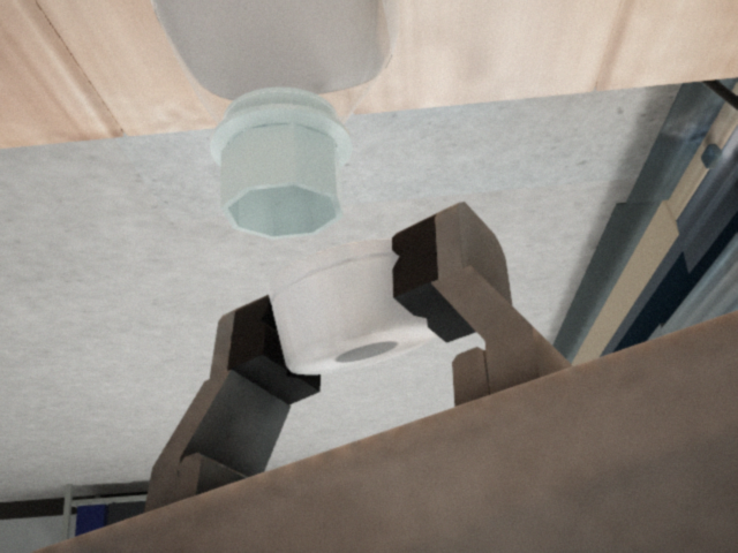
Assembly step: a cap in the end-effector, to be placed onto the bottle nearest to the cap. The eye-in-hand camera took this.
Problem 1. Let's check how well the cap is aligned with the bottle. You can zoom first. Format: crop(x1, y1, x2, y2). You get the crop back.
crop(80, 60, 470, 450)
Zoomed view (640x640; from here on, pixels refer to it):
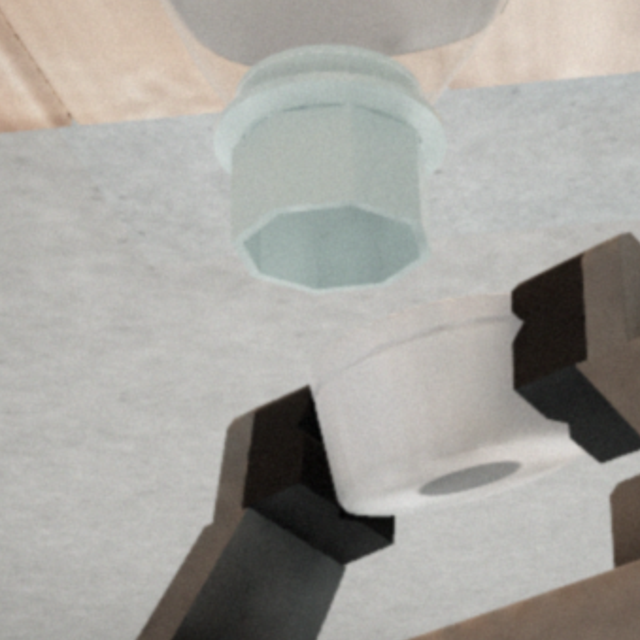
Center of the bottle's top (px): (333, 250)
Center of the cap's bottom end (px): (433, 344)
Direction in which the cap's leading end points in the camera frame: [-0.26, -0.92, 0.29]
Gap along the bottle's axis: 15.4 mm
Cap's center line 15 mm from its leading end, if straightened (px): (439, 460)
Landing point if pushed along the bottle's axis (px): (427, 234)
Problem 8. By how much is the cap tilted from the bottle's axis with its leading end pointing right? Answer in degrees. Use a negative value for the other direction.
-12
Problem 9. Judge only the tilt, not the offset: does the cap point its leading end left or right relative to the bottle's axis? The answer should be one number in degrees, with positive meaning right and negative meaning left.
-12
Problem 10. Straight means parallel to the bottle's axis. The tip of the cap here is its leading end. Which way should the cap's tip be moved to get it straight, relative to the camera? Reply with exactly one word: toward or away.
away
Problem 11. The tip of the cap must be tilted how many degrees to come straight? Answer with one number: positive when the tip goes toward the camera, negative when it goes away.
-5°
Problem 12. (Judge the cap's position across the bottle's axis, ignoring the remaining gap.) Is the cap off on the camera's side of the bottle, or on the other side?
the camera's side
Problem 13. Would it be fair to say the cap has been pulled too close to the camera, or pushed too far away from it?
pulled
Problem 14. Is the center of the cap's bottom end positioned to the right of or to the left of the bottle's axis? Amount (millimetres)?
Right, 12.1 mm
